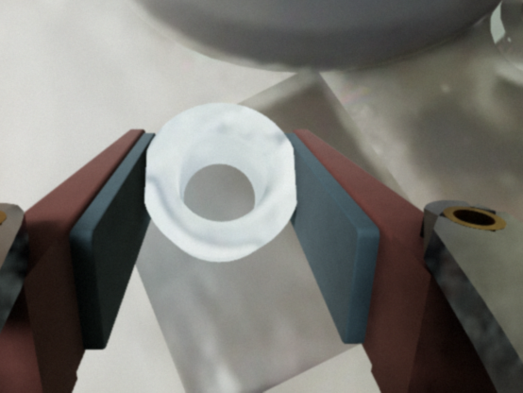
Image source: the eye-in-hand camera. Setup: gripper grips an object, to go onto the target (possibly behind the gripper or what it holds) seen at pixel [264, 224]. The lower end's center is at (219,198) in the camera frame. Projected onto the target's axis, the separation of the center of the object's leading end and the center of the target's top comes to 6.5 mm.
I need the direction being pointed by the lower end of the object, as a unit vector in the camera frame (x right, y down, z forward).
[-0.04, 0.28, 0.96]

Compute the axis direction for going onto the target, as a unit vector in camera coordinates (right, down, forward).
[0.15, 0.30, 0.94]

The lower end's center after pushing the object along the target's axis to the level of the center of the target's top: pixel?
(222,202)

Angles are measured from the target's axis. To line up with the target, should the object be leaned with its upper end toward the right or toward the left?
Its upper end should be leaned toward the left.

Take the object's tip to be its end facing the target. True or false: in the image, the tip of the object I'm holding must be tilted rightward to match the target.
True

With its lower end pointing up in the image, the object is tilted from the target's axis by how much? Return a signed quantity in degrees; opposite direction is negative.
1.5

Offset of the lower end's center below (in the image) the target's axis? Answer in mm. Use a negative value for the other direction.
-7.3
